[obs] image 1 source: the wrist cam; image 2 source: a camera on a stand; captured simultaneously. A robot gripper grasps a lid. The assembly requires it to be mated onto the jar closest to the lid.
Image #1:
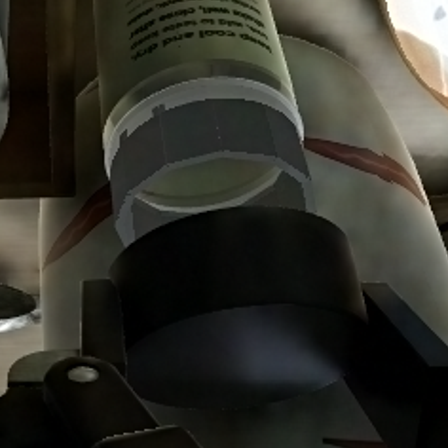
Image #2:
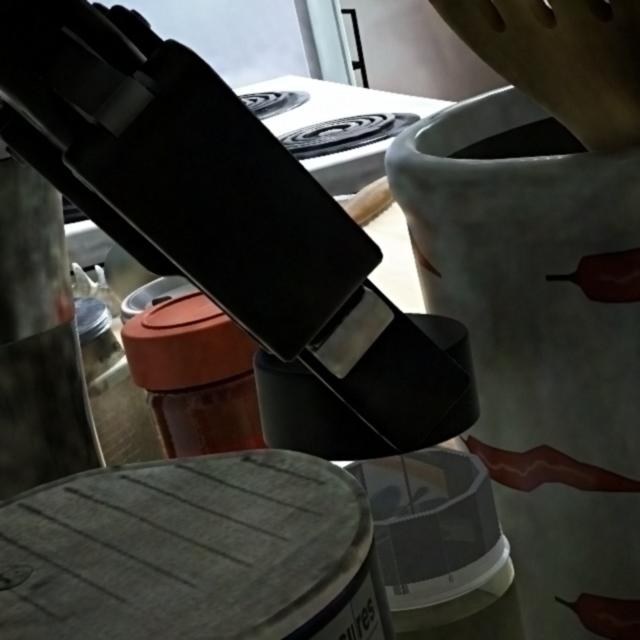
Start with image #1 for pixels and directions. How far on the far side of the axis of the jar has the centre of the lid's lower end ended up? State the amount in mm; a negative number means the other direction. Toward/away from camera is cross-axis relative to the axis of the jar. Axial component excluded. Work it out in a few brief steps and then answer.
Image #1: leading end at [226, 274], jar at [215, 220]
Image #2: leading end at [371, 423], jar at [394, 483]
Let g be the gap along the axis, d the offset away from image #1's camera, and s the offset to the right in image #1
s ≈ 0.1 mm
In image #1 it looks 11.3 mm out along the axis: 0.79 g + 0.61 d = 11.3
In image #2 it looks -2.2 mm across the axis (right is positive): 0.86 d - 0.51 s = -2.2
Solving: g = 16.2 mm, d = -2.5 mm
=> -2.5

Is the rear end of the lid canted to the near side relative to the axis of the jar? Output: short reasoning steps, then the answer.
Leading end at [226, 274]
20 mm back along its center line: [241, 364]
If it were straight, that would be at [241, 361]
The difference has a component of 3.6 px to the far side
At about 2.48 px/mm, that's 3.6 / 2.48 = 1.5 mm
Its rear end leans asin(1.5 / 20) = 4° that way, so its leading end points to the near side
=> No

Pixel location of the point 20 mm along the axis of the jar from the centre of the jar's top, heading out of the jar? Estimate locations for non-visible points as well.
[229, 296]

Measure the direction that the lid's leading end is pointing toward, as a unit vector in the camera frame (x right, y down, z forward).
[-0.03, -0.82, 0.57]

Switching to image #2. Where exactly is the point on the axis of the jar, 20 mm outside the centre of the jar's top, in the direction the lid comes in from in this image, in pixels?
[377, 404]

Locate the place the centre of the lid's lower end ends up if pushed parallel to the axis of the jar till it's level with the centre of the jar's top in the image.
[385, 487]

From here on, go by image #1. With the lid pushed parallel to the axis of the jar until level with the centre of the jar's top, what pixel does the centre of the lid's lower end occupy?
[215, 212]

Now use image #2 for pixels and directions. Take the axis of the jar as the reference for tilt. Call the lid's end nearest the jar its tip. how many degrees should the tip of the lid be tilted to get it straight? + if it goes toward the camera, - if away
-2°

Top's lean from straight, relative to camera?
2° away from the camera.
